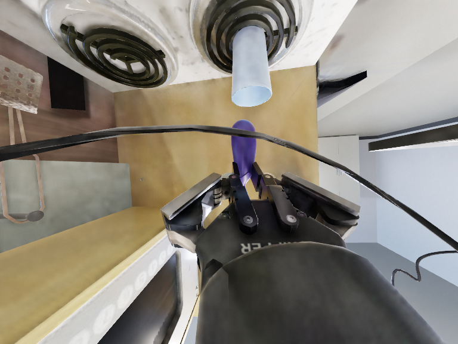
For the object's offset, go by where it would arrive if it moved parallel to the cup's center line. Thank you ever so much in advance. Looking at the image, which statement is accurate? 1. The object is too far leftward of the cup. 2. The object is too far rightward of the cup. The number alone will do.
1
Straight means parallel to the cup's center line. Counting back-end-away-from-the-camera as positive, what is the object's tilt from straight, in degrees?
6 degrees
